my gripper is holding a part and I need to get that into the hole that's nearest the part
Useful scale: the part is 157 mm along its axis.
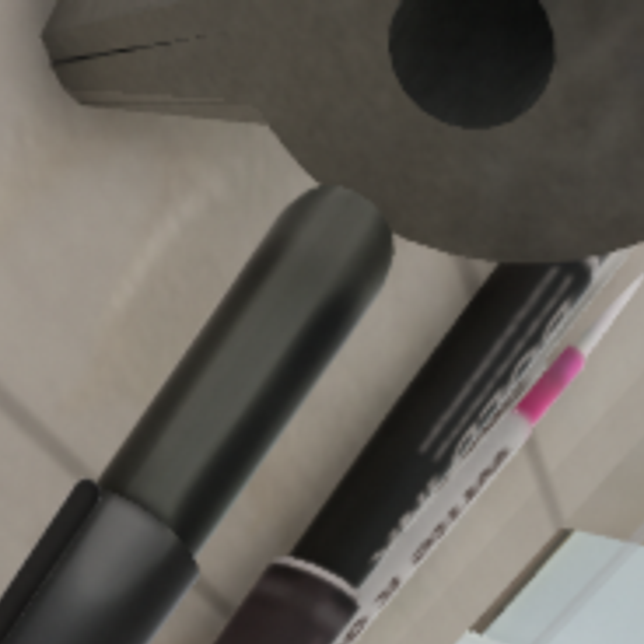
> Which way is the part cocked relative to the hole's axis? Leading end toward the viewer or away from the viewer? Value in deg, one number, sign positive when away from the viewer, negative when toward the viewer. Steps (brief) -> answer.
If it were straight, the part would be seen about 64° from end-on
It's seen about 59° from end-on
Its back end leans 64 - 59 = 5° toward the viewer, so its leading end points away from the viewer
Answer: 5
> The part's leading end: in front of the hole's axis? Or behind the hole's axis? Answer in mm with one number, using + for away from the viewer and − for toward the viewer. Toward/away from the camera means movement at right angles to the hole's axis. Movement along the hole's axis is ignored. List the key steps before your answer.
Leading end at (346, 227), hole at (467, 53)
Gap along the axis ≈ 9.6 mm
Pushed straight in, it lands at (424, 113)
Its miss has a component of 72.5 px away from the viewer
Scale that way ≈ 10.03 px/mm
Offset = 72.5 / 10.03 = 7.2 mm
Answer: 7.2
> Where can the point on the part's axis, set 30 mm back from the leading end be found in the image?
(146, 518)
